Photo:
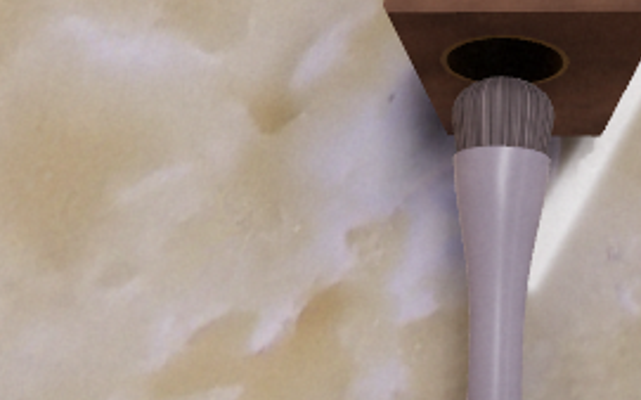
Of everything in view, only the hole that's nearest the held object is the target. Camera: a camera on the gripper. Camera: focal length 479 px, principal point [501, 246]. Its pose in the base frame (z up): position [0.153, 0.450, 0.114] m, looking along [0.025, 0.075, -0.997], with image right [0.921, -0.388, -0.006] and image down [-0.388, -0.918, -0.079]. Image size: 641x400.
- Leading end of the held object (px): [504, 81]
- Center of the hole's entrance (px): [504, 63]
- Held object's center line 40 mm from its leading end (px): [496, 324]
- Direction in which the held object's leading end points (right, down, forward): [0.03, -1.00, 0.09]
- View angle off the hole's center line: 65°
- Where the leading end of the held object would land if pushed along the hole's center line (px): [504, 68]
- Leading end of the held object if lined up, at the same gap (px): [504, 77]

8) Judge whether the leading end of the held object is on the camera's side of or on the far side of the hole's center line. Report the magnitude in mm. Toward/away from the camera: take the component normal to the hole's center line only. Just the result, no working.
Far side, 1.8 mm

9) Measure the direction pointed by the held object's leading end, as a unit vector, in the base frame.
[0.42, 0.91, -0.01]

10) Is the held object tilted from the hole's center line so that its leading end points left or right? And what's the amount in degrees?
0°

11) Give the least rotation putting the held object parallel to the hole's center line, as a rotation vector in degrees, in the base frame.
[1, 0, 0]

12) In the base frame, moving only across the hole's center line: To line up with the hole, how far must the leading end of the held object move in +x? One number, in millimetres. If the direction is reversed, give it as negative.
+0.1

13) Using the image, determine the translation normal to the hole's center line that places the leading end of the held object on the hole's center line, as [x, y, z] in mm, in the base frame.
[0.1, 0.0, 1.8]

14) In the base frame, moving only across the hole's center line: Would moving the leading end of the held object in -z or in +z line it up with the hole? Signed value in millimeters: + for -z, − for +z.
-1.8
